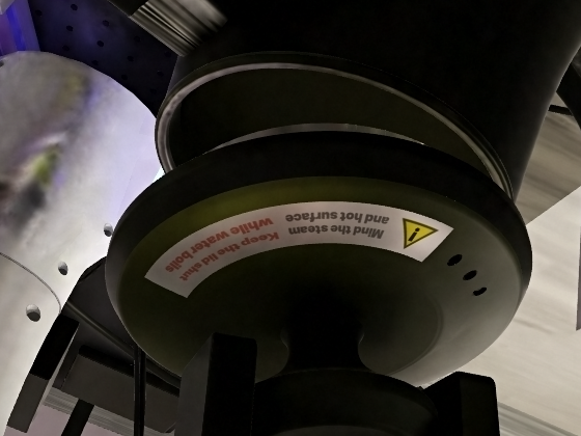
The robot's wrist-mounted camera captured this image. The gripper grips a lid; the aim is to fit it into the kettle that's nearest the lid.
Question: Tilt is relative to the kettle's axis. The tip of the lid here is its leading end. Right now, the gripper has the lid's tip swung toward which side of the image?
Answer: Left

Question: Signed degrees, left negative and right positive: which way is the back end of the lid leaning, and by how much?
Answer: +15.3°

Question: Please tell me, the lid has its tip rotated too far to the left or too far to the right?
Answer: Too far to the left.

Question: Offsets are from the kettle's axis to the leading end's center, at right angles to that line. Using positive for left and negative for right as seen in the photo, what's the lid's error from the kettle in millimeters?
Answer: -2 mm

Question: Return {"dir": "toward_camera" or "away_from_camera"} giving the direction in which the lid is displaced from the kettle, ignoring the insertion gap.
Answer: {"dir": "toward_camera"}

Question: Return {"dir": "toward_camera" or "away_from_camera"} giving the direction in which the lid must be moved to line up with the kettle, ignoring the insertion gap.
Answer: {"dir": "away_from_camera"}

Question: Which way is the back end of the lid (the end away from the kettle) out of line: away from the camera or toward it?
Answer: Toward it

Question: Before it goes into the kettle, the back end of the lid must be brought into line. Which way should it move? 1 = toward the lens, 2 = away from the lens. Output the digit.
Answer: 2

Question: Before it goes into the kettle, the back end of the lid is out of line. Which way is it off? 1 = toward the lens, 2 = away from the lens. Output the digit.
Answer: 1
